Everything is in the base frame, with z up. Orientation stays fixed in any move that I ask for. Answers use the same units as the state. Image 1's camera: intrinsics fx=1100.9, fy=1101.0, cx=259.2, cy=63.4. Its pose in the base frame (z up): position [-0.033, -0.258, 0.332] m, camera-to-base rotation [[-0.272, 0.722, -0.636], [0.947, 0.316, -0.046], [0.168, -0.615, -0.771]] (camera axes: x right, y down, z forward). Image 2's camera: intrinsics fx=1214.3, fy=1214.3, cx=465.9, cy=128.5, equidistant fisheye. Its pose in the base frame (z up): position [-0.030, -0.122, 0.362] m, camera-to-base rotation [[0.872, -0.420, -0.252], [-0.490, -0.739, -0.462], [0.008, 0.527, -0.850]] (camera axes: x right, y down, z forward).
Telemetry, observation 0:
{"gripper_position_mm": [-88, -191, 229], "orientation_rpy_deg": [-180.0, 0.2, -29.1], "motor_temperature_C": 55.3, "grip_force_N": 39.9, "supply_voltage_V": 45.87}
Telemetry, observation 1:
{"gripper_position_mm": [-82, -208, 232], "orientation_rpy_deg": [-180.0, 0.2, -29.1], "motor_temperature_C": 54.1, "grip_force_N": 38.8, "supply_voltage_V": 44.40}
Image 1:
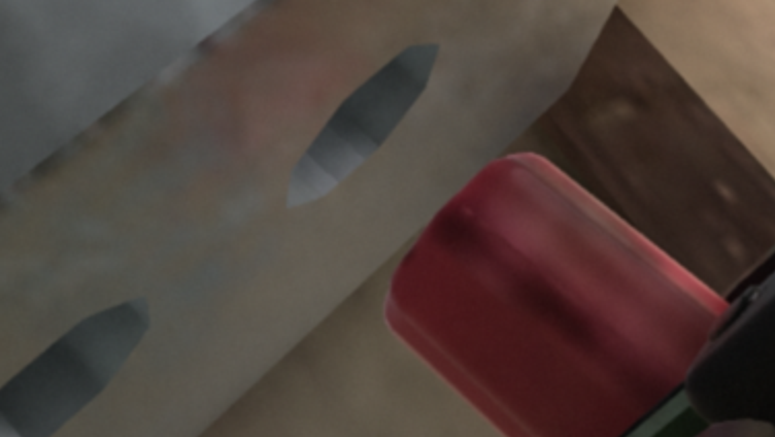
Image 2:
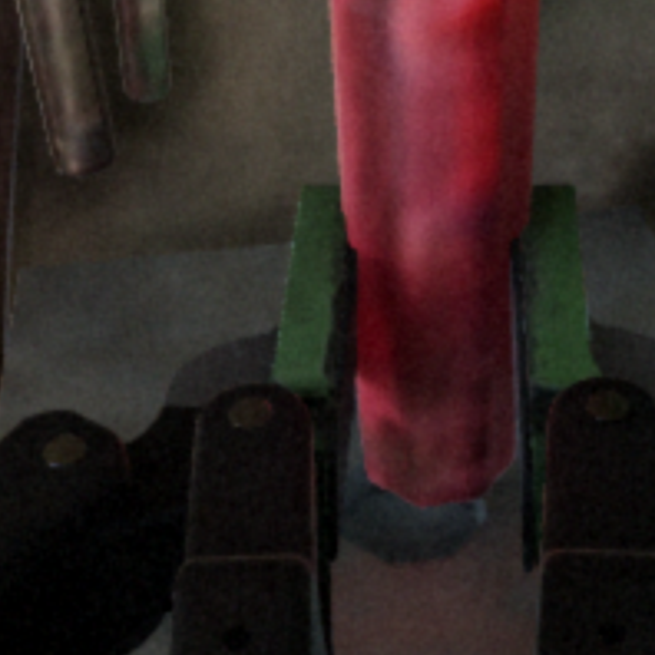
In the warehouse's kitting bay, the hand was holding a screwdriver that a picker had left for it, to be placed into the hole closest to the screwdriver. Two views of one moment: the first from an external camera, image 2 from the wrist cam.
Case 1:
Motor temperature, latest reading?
54.1 C
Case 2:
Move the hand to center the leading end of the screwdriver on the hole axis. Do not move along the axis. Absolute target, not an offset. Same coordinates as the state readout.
[-86, -206, 229]
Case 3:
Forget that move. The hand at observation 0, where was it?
[-88, -191, 229]
